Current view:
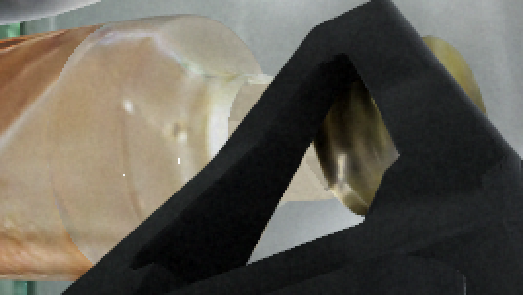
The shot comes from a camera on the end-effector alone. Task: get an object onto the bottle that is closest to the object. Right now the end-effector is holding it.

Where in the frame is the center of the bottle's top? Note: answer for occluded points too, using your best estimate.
[332, 136]
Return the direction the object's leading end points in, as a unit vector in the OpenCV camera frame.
[-0.80, 0.22, 0.55]
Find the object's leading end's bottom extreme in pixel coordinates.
[370, 216]
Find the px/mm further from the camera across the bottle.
3.1
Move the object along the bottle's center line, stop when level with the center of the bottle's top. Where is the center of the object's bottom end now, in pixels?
[334, 137]
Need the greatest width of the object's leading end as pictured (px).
163 px
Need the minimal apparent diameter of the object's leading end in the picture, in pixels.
81 px
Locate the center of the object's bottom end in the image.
[354, 135]
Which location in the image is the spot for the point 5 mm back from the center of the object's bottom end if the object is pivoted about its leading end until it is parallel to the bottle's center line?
[382, 133]
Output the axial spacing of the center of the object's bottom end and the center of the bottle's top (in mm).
4 mm
